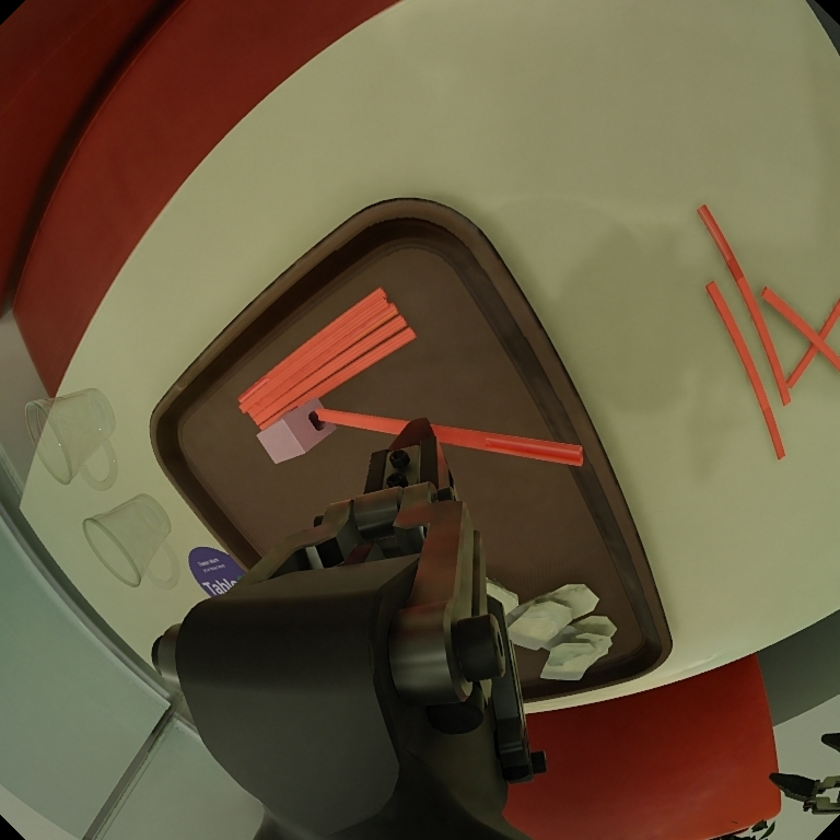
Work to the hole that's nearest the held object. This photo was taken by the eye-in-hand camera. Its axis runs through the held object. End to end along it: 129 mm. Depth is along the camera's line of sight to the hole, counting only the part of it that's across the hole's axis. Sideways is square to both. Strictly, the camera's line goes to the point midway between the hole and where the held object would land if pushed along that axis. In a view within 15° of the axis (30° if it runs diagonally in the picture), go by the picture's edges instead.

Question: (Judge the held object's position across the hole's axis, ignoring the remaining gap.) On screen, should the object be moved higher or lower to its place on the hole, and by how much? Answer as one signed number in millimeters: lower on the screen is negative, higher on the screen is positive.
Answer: -2.4 mm
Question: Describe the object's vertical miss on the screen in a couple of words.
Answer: Too far up
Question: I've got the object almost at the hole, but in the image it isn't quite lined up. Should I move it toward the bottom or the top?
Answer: bottom
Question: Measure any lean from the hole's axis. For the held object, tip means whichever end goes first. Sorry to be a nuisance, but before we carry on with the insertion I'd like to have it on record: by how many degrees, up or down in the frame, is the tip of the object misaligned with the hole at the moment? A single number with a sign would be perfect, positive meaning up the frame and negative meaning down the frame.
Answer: +19.4°
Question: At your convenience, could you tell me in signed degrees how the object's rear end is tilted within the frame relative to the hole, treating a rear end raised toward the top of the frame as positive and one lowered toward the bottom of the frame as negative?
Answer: -19.4°
